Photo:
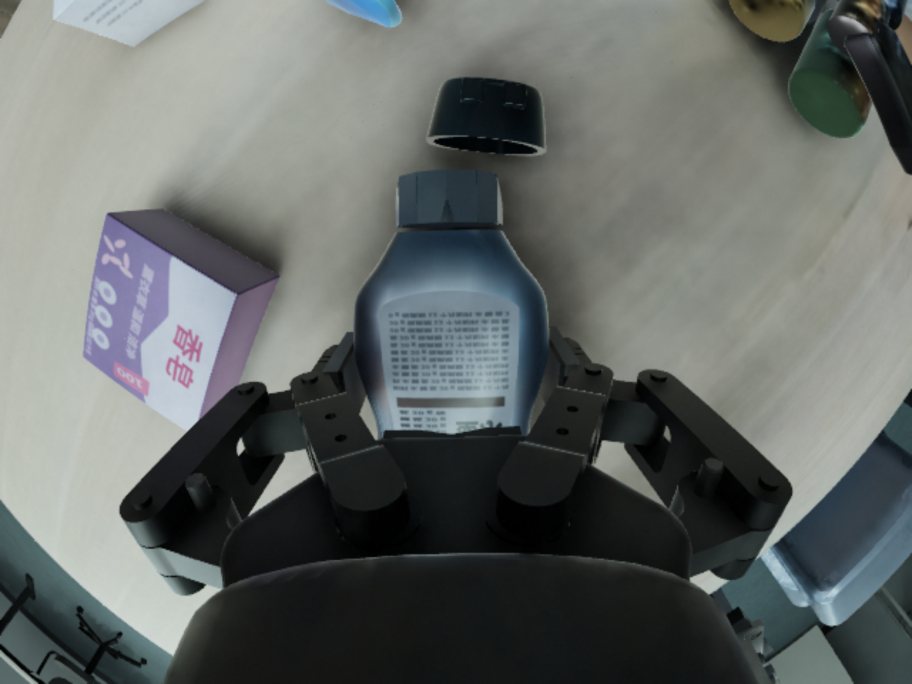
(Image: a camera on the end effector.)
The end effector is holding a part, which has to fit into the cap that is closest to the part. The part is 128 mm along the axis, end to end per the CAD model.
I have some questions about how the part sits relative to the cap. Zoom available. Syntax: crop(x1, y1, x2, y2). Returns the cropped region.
crop(240, 30, 670, 460)
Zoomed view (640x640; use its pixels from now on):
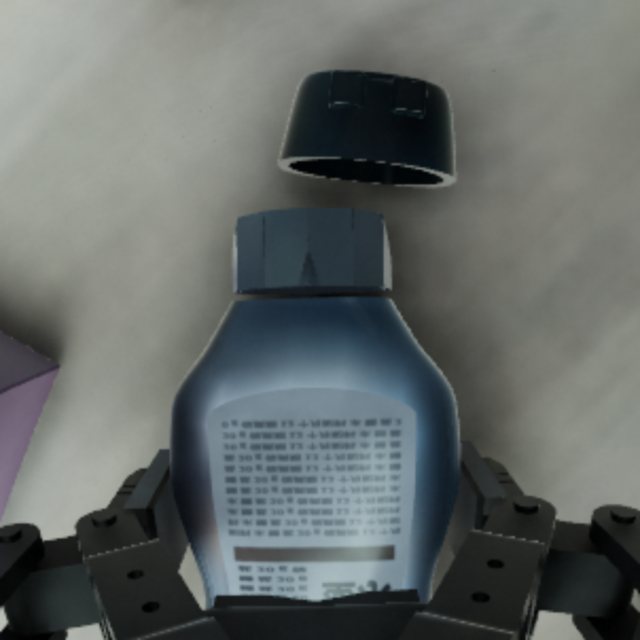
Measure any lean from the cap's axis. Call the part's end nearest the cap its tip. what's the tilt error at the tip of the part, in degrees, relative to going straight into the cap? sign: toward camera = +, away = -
-6°
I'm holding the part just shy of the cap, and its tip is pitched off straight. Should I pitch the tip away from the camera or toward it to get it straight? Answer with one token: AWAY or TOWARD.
TOWARD
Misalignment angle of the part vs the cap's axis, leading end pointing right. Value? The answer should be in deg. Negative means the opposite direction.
-6
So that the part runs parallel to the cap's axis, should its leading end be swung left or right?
right
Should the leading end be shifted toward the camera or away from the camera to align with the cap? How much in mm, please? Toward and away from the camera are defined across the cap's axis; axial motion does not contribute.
Can't tell exactly from this view: probably between 9.0 mm toward and 6.0 mm away. I'd look again from closer, or from another side.
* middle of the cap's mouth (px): (366, 172)
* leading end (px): (310, 220)
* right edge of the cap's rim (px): (442, 182)
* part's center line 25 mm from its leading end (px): (312, 330)
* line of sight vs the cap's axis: 82 degrees
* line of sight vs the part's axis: 80 degrees
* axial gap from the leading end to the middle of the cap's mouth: 12.2 mm
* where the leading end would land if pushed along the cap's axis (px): (315, 167)
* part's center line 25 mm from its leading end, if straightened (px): (301, 329)
